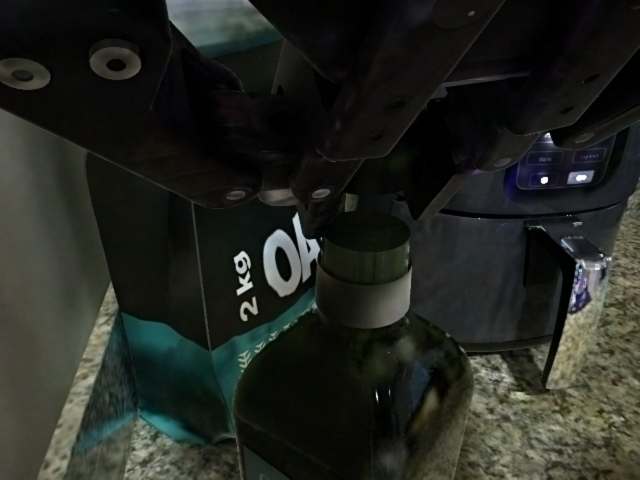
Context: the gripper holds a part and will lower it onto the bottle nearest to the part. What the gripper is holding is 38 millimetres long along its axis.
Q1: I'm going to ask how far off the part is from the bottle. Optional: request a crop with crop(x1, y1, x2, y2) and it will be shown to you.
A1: crop(310, 130, 460, 280)
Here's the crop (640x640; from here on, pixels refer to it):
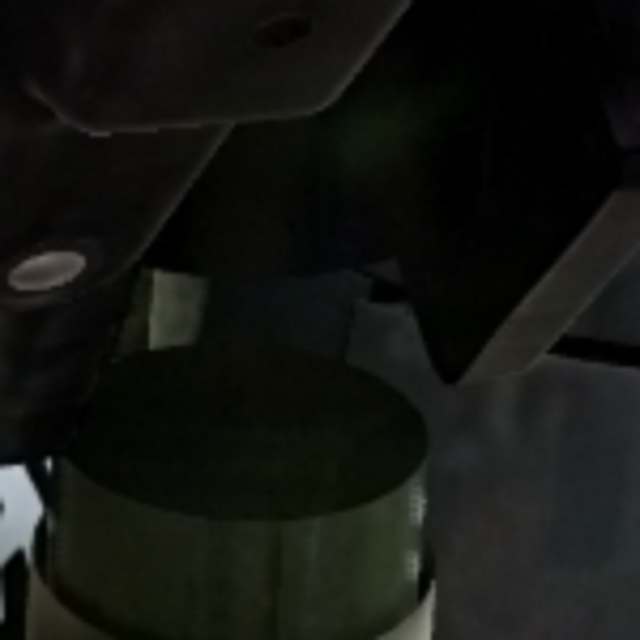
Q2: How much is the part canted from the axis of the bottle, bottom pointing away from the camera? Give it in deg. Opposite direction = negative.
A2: 3.8
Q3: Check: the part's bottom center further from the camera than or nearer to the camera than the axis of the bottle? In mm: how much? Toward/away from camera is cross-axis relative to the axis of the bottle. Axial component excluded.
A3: 0 mm
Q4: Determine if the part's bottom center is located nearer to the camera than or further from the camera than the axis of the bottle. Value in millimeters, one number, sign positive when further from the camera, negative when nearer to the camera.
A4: 0
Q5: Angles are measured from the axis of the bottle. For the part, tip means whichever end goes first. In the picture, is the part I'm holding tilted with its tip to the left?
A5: No
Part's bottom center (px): [257, 172]
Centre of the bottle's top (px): [239, 424]
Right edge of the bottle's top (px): [431, 436]
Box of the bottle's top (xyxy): [55, 341, 429, 520]
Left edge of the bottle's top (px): [51, 414]
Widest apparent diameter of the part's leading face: 455 px
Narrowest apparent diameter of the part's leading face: 194 px
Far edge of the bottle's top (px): [244, 341]
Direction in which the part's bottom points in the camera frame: [0.06, 0.83, 0.55]
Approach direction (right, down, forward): [-0.01, 0.87, 0.50]
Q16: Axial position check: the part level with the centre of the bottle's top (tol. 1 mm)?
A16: No
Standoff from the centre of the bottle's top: 20 mm
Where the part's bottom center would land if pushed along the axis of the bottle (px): [242, 426]
